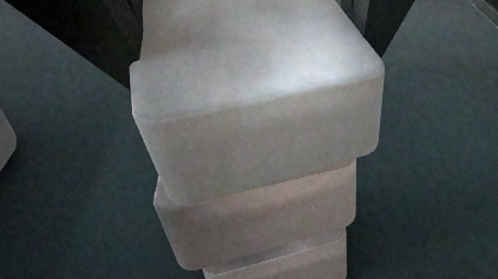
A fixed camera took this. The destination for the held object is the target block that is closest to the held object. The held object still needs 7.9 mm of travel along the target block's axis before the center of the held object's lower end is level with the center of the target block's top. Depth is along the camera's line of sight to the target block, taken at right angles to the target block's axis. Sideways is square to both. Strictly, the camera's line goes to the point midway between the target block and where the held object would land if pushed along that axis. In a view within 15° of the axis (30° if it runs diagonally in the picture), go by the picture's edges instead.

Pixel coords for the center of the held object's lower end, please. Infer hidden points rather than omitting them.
(262, 112)

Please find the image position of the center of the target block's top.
(256, 126)

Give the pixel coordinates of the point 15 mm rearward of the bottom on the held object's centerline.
(253, 56)

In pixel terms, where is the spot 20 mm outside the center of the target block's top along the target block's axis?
(244, 53)

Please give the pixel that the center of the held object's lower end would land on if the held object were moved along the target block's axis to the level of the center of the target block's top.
(266, 139)

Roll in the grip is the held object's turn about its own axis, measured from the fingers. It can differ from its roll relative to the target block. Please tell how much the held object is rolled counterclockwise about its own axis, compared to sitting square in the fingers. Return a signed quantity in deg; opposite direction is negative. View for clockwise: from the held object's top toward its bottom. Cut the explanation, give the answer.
6

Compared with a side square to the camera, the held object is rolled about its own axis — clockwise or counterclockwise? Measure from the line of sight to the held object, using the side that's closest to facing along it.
Counterclockwise

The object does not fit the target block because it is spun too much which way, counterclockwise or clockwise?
counterclockwise

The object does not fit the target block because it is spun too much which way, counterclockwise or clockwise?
counterclockwise

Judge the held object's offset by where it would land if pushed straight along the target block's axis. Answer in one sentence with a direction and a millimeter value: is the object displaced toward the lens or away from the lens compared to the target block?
It is displaced 5.3 mm toward the lens.

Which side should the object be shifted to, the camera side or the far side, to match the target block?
The far side, 5.3 mm.

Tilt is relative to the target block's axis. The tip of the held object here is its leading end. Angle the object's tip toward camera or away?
toward
